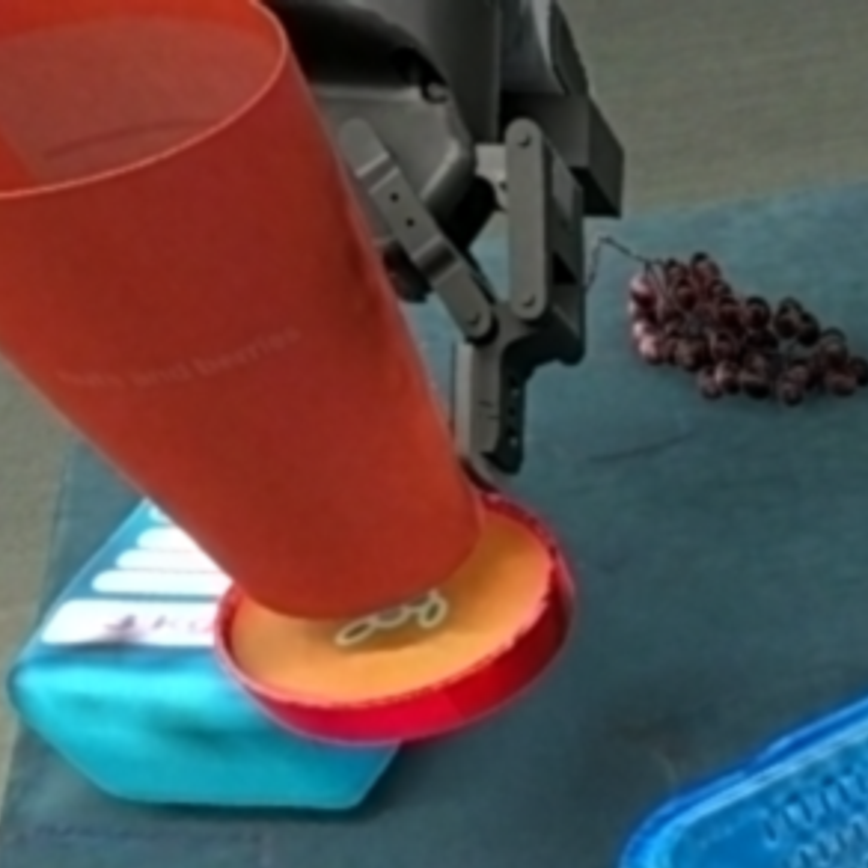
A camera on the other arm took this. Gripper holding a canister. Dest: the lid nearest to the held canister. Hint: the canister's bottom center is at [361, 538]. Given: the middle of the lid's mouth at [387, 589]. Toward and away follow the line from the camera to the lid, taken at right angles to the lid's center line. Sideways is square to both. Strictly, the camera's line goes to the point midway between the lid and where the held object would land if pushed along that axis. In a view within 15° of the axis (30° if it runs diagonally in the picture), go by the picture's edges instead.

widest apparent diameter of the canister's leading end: 259 px
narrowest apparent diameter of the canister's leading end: 152 px
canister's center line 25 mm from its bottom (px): [312, 466]
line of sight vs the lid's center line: 60°
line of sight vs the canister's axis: 60°
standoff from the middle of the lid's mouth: 11 mm
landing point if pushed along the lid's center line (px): [381, 567]
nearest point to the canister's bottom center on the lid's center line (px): [368, 561]
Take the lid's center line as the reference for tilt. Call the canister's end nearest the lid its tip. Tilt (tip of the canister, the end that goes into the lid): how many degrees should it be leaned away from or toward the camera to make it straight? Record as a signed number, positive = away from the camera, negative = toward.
-2°
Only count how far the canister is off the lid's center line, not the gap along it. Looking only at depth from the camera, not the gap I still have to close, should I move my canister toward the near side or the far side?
Toward the near side.
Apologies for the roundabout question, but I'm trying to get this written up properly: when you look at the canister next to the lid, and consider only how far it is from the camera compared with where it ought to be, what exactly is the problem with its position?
It's too far from the camera
